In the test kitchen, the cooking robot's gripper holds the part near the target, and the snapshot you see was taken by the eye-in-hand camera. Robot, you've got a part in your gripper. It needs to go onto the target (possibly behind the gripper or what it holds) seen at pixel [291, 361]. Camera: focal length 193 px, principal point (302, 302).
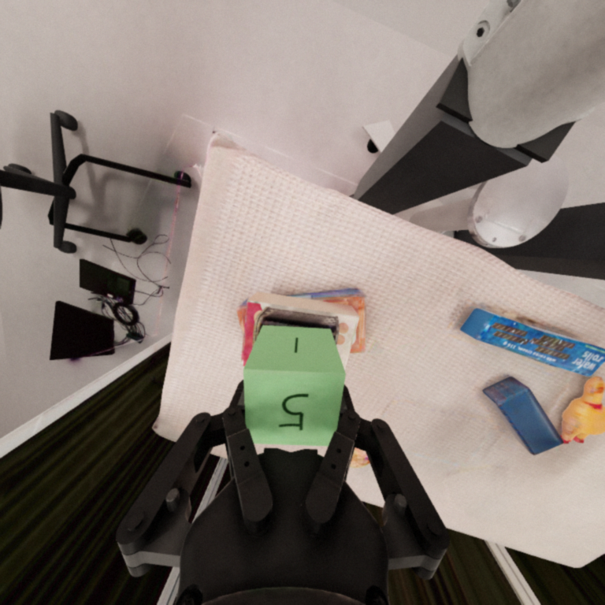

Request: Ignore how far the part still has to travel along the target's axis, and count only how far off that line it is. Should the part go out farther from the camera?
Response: Yes
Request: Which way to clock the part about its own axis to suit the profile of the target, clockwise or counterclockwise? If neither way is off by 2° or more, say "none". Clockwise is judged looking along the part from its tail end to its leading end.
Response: clockwise
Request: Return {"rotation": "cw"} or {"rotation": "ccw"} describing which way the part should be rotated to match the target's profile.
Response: {"rotation": "cw"}
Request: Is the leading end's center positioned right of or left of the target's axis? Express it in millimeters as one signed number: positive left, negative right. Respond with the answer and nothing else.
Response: -2.5
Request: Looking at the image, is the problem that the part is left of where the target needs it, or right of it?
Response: It's right of it.
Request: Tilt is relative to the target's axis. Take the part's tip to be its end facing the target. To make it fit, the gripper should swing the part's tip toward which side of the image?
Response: Right
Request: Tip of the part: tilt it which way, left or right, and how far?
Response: 3° to the right
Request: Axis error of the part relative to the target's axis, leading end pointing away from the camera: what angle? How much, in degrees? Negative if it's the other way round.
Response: -1
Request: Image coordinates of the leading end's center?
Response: (295, 356)
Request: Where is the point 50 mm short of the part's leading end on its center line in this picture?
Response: (293, 391)
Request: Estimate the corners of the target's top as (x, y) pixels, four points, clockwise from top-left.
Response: (253, 323), (339, 334), (326, 395), (249, 384)
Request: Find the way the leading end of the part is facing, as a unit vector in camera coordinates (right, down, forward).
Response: [-0.01, -0.31, 0.95]
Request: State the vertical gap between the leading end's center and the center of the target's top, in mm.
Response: 3.0 mm
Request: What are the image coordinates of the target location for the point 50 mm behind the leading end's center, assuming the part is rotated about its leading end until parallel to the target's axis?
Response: (290, 390)
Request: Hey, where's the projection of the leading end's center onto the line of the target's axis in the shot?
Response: (291, 362)
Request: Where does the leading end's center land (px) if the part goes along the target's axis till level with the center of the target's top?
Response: (295, 354)
